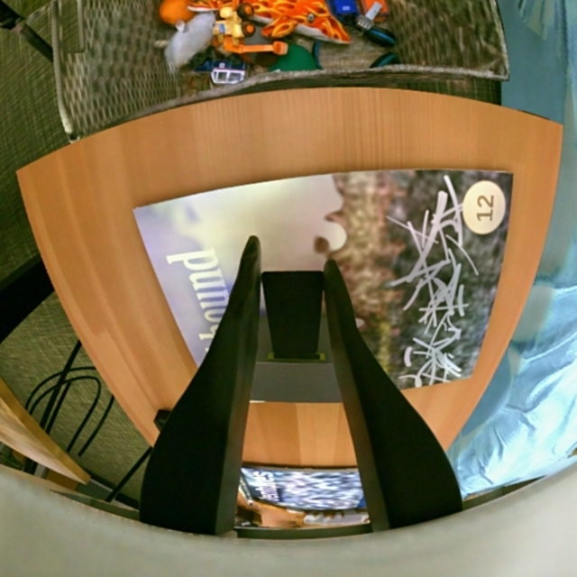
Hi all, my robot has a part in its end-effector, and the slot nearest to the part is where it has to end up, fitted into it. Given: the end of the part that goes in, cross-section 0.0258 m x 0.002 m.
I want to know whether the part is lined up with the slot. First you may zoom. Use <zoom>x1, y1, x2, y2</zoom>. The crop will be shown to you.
<zoom>170, 190, 400, 420</zoom>
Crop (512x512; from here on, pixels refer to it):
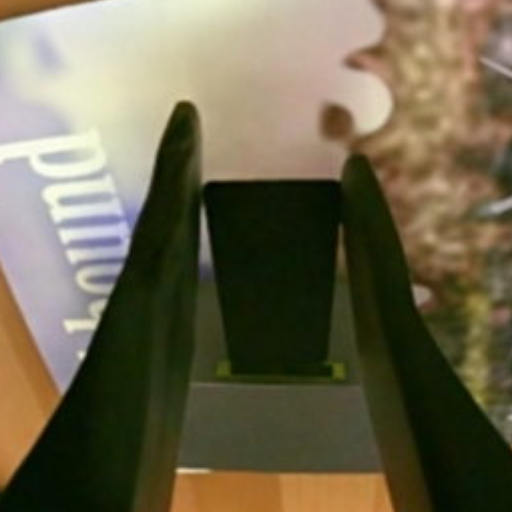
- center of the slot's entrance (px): [280, 370]
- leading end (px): [278, 360]
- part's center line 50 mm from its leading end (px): [274, 242]
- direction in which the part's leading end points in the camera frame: [0.04, 0.65, 0.76]
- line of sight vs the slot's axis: 45 degrees
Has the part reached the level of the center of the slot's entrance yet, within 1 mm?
no
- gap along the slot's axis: 7.3 mm
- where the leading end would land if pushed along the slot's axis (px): [278, 379]
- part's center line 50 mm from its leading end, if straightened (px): [276, 194]
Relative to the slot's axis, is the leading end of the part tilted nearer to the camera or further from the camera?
further
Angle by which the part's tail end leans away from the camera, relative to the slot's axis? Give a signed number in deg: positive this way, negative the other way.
-18
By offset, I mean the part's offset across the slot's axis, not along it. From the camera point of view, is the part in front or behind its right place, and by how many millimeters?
In front, 3.8 mm
